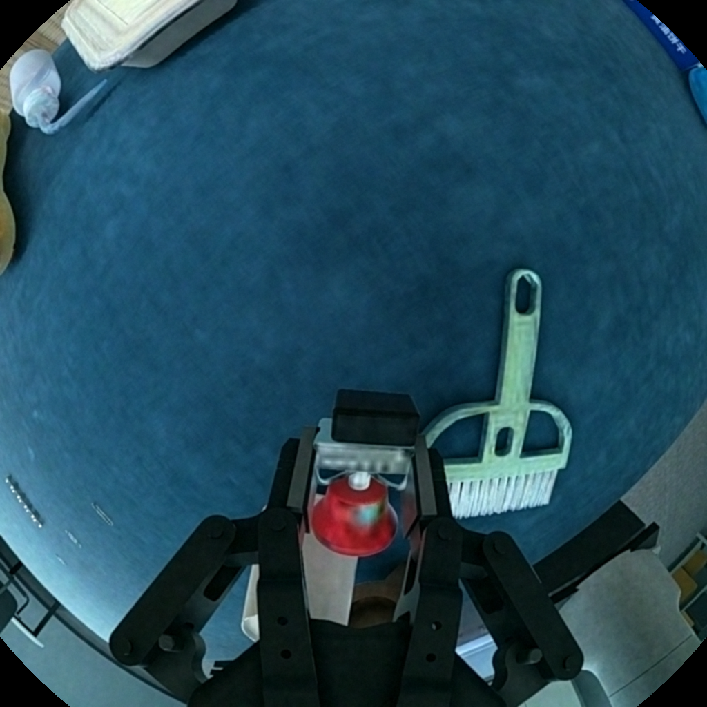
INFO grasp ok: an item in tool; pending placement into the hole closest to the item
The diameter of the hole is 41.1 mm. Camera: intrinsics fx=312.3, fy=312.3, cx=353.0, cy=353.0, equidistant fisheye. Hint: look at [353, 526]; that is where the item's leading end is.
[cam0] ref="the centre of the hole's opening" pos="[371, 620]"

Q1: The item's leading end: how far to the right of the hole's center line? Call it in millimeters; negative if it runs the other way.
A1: 8
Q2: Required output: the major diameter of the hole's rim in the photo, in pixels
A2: 64 px
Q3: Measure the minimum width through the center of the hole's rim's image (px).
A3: 49 px
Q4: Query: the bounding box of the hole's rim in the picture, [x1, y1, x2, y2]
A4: [340, 596, 403, 646]
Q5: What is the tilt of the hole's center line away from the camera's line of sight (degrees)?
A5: 30°
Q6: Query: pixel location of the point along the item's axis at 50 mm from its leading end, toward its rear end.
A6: [364, 434]
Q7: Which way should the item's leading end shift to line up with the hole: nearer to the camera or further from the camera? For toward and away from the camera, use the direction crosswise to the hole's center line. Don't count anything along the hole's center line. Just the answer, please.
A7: Further
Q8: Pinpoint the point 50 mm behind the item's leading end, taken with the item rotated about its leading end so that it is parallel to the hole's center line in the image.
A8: [326, 435]
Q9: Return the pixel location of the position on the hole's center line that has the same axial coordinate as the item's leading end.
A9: [335, 528]
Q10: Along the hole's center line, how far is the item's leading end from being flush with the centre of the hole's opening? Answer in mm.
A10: 94 mm
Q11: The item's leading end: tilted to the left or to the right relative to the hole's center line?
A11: Left
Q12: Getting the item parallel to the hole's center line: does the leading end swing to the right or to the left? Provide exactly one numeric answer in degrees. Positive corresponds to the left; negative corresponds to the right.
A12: -16
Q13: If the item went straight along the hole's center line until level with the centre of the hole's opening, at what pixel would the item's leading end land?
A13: [384, 619]
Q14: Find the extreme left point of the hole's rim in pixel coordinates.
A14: [340, 628]
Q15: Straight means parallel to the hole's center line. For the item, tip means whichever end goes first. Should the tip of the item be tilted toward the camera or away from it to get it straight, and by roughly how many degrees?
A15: Toward the camera, 5°
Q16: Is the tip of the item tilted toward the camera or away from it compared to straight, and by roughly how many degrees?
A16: Away from the camera, 5°
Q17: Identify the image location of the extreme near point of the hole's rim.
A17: [380, 644]
